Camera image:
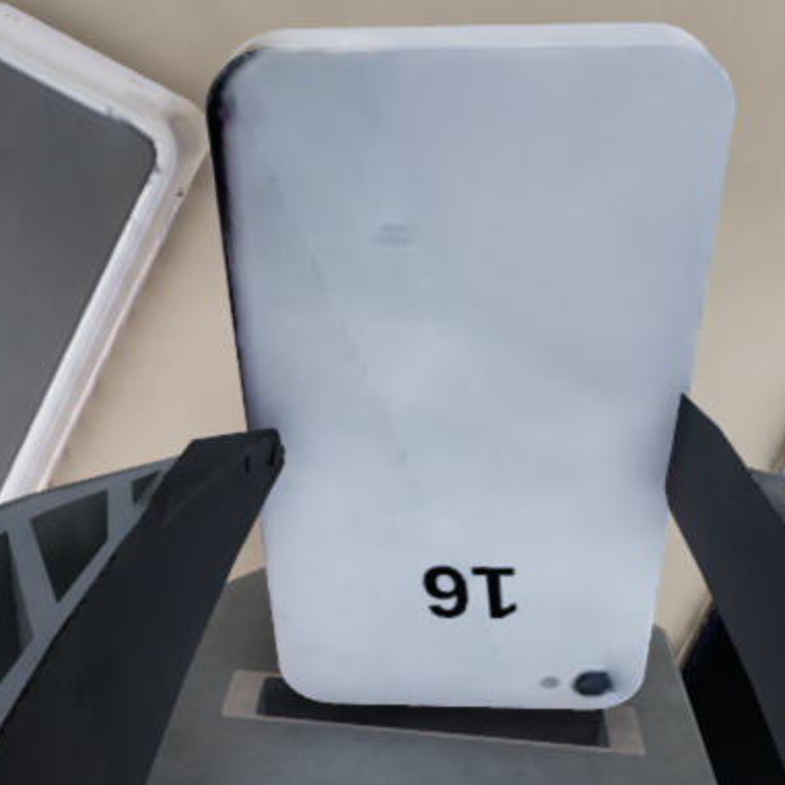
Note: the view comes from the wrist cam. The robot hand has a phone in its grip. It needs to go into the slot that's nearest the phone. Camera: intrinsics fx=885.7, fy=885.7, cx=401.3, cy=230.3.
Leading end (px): [458, 686]
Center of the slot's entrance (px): [431, 710]
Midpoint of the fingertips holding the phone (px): [464, 429]
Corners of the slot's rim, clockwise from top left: [264, 675], [602, 706], [611, 748], [254, 714]
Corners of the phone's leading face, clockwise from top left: [312, 661], [606, 668], [614, 712], [305, 704]
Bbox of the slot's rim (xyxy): [254, 675, 611, 748]
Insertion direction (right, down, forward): [-0.06, 0.96, 0.27]
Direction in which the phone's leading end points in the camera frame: [0.03, 0.88, 0.47]
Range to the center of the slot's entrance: 17.3 cm
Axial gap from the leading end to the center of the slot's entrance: 5.7 mm
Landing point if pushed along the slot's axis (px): [456, 713]
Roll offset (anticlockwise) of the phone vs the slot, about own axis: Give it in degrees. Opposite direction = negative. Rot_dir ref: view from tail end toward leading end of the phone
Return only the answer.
0.7
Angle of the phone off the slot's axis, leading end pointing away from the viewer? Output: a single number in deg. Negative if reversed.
13.2
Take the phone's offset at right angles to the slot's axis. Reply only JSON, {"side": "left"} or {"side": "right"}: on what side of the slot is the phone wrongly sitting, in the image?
{"side": "right"}
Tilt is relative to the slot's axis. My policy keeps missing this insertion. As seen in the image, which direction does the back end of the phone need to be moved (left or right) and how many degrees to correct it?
Right, 3.5 degrees
